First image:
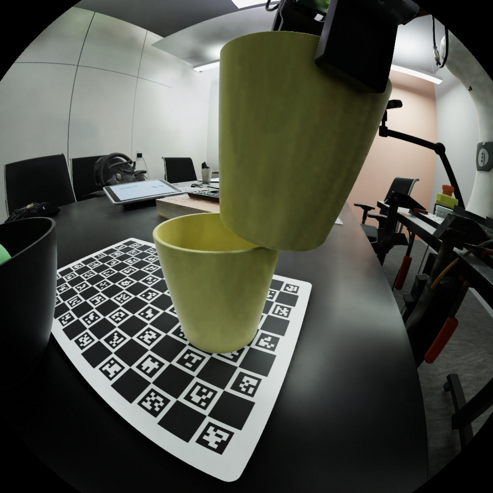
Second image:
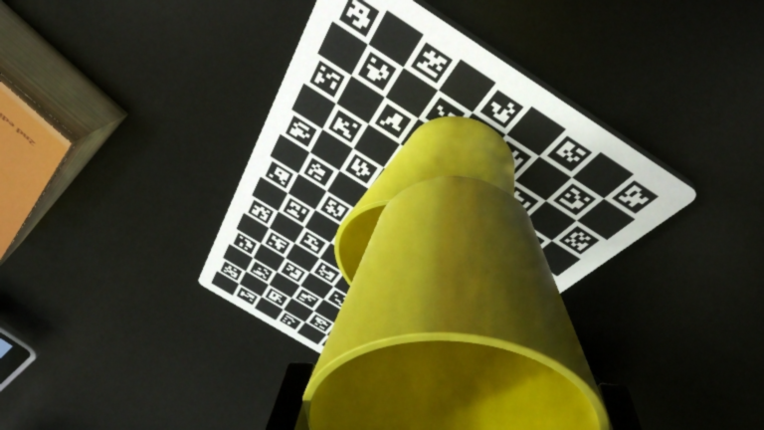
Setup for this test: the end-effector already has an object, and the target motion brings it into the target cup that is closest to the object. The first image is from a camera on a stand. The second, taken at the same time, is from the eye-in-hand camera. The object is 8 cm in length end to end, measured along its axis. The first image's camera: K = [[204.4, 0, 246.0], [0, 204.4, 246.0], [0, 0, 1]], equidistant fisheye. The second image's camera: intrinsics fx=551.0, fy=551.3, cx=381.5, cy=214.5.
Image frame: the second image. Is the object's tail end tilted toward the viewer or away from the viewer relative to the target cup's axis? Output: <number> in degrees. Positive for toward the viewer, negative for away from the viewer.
7

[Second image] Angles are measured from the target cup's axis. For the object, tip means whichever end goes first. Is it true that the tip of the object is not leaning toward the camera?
Yes

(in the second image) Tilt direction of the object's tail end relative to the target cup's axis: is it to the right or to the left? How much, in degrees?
10 degrees right

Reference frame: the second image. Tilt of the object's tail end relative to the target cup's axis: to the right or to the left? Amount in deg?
10 degrees right

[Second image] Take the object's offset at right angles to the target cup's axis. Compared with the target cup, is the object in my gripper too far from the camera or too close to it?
It's too close to the camera.

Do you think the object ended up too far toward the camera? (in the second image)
Yes

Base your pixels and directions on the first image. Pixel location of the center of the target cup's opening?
(218, 226)

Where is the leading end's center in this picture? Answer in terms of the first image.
(273, 222)

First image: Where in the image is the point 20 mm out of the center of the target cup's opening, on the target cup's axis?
(218, 193)

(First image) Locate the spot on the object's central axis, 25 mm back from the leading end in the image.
(284, 178)

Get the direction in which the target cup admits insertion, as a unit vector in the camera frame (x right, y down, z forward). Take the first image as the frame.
[-0.05, 0.93, 0.37]

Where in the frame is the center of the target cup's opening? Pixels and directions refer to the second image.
(419, 271)

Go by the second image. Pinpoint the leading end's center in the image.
(453, 238)

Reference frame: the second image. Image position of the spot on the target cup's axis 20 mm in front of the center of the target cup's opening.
(407, 307)

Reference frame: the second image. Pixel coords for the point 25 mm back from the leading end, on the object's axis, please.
(452, 285)

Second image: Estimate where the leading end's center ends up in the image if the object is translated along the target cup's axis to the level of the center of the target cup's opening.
(457, 226)

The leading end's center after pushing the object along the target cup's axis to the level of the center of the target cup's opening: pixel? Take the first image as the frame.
(272, 235)

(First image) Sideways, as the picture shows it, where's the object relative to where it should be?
Too far right
